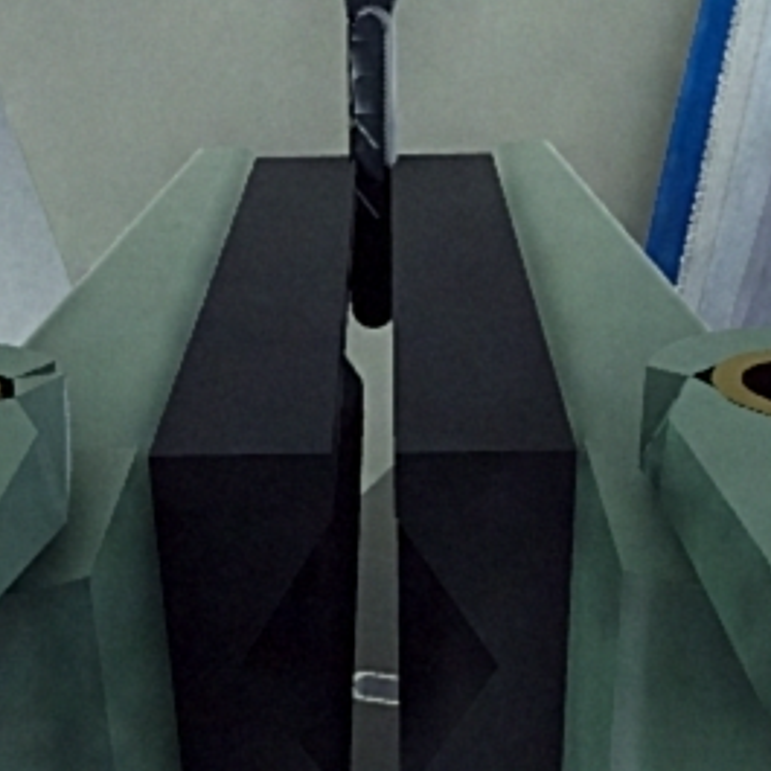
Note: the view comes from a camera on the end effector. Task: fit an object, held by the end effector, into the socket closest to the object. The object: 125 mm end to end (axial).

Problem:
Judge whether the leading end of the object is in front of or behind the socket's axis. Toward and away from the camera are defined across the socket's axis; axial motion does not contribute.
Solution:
in front
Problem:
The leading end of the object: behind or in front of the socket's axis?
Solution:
in front
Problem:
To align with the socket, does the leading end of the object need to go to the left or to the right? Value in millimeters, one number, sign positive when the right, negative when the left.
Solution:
4
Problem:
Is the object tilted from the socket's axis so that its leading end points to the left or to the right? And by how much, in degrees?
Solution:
7 degrees right
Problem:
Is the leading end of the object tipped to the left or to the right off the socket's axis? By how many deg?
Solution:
7 degrees right
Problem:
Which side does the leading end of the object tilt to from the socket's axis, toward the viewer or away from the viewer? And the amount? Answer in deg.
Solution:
15 degrees toward
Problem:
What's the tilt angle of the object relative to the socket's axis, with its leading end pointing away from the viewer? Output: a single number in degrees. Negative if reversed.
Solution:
-15
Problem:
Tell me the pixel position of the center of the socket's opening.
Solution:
x=385, y=688
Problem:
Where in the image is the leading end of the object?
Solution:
x=374, y=328
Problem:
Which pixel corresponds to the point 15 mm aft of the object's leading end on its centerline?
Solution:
x=372, y=122
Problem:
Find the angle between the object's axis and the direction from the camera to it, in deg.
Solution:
84
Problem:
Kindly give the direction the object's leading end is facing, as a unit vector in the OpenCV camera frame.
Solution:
[0.01, 0.98, 0.18]
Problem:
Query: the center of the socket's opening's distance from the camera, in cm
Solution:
11.9 cm
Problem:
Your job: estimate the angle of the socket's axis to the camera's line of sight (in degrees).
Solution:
54
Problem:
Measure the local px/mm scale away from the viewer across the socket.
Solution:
6.9
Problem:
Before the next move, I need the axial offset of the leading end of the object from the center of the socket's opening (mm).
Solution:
34
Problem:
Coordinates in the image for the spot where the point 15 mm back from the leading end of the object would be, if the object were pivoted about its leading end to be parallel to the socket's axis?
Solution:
x=395, y=128
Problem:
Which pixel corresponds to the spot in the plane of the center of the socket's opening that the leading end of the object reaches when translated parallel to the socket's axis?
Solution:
x=334, y=702
